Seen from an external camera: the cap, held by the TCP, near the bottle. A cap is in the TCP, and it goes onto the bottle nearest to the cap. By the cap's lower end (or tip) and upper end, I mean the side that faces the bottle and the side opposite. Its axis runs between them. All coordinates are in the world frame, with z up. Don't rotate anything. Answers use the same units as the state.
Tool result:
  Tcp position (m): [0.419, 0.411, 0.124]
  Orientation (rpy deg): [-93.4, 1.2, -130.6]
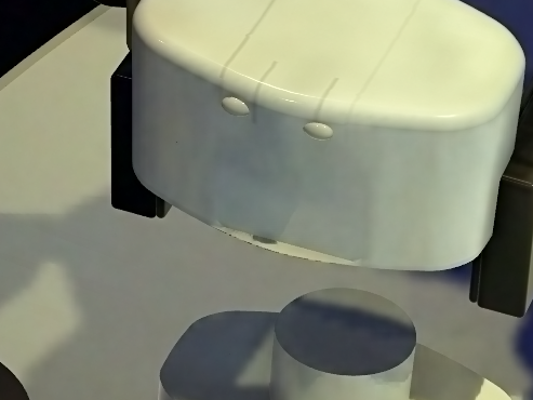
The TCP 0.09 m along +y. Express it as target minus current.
[0.000, 0.090, 0.000]
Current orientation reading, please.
[-93.4, 1.2, -130.6]
